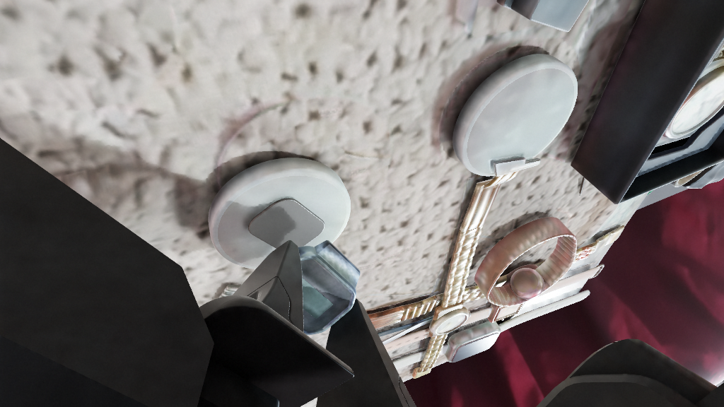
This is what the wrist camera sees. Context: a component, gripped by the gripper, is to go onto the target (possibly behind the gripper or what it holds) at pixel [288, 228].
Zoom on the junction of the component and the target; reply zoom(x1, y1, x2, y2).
zoom(140, 190, 350, 400)
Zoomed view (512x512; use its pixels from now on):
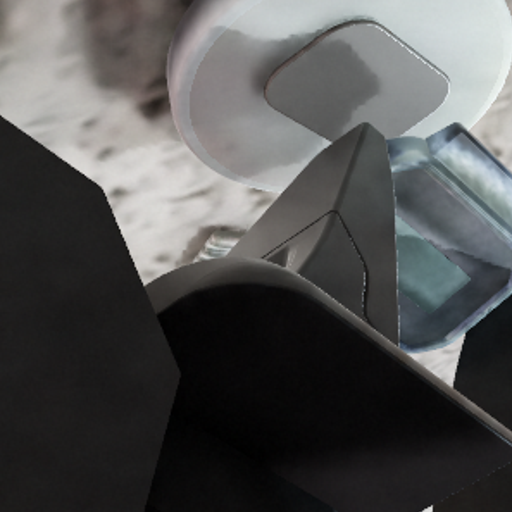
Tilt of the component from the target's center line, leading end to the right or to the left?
right
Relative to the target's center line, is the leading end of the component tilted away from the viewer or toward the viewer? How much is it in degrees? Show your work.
If it were straight, the component would be seen about 58° from end-on
It's seen about 36° from end-on
Its tail end leans 58 - 36 = 22° toward the viewer, so its leading end points away from the viewer
Final answer: away, 22 degrees
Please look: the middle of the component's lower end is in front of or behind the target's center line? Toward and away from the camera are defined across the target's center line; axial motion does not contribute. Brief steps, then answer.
Leading end at (407, 234), target at (362, 92)
Gap along the axis ≈ 20.9 mm
Pushed straight on, it lands at (374, 136)
Its miss has a component of 45.0 px away from the viewer
Scale that way ≈ 3.77 px/mm
Offset = 45.0 / 3.77 = 11.9 mm
Final answer: behind
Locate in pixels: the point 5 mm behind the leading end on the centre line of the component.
(412, 252)
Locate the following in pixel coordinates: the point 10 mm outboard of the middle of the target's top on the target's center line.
(378, 138)
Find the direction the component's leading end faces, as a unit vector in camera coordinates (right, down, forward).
[-0.28, -0.39, 0.88]
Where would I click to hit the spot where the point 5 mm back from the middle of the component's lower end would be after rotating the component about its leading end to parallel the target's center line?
(415, 260)
